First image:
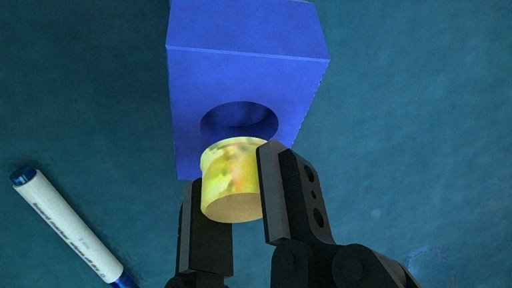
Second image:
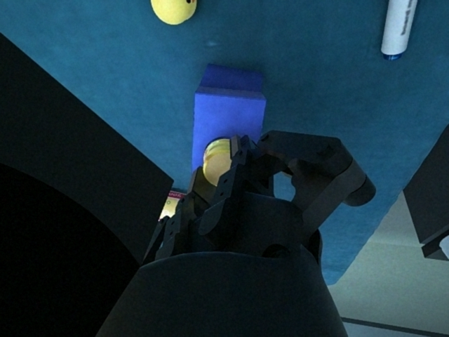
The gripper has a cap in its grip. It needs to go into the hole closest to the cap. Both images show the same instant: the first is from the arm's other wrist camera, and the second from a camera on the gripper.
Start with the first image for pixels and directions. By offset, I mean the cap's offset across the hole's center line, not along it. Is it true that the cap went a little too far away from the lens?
Yes
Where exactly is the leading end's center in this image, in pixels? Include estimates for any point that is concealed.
x=239, y=158
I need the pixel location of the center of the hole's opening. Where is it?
x=239, y=127
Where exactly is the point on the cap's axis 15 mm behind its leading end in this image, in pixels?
x=241, y=190
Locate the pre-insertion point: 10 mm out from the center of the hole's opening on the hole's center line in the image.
x=240, y=146
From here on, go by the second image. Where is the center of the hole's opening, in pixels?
x=224, y=155
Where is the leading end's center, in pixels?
x=224, y=157
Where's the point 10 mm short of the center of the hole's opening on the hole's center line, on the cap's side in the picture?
x=224, y=160
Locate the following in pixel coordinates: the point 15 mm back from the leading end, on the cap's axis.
x=224, y=166
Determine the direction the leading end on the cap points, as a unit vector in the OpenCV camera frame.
[0.01, -0.45, 0.89]
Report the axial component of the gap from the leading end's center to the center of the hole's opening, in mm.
14
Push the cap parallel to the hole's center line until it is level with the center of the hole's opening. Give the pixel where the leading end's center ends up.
x=224, y=151
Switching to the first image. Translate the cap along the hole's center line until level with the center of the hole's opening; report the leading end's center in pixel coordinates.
x=238, y=132
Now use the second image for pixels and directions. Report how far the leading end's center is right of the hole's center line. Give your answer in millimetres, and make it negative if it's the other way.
0
